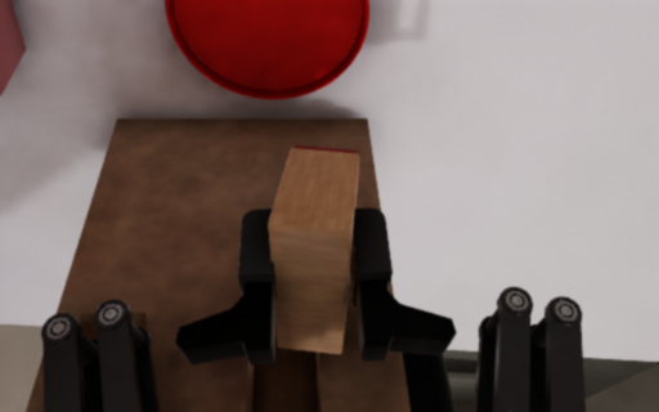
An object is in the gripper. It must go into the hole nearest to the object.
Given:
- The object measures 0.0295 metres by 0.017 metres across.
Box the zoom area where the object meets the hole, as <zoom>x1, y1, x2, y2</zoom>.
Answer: <zoom>110, 22, 500, 412</zoom>
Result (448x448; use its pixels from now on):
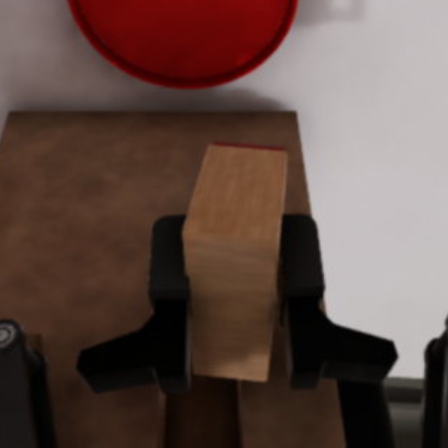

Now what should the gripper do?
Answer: Tilt the object's back end 11 deg toward the viewer, pivoting on its leading end. Turn it 10 deg anticlockwise, as seen from its back end. Shift the object 9 mm to the left and 12 mm toward the viewer. Then push it straight in.

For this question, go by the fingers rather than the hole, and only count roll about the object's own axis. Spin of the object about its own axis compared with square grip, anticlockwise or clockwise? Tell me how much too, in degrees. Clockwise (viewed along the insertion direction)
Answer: 9 deg clockwise

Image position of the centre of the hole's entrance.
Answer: (200, 389)

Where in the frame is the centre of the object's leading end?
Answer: (238, 327)

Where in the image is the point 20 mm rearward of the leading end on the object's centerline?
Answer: (238, 271)

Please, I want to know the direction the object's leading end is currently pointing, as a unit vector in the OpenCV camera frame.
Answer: [-0.02, 0.75, 0.66]

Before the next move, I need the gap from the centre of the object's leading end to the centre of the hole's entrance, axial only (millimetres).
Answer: 9

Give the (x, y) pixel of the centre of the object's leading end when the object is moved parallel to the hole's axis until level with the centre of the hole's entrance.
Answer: (237, 343)

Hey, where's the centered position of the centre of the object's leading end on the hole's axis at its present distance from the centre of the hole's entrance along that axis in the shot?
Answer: (199, 374)
